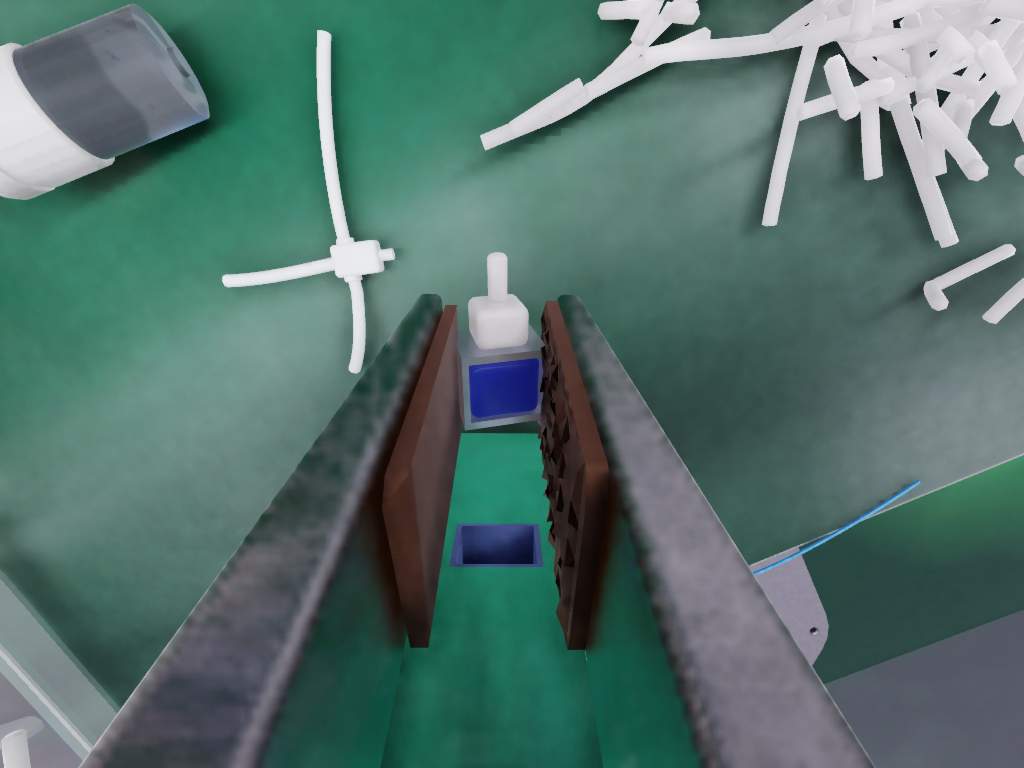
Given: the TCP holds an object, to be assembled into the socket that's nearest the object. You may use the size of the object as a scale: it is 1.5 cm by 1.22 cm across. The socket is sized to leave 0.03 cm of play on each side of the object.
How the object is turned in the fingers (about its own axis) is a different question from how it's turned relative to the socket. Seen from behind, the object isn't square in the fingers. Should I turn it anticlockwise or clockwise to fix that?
clockwise
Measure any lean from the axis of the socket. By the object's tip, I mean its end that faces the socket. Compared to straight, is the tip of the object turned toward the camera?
No
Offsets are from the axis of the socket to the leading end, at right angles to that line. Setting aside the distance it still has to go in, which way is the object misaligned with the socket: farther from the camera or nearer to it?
Farther
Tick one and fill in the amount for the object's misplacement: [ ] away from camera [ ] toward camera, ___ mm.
Away from camera, 1.8 mm
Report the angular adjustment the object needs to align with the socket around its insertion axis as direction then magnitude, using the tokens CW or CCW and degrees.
CW 15
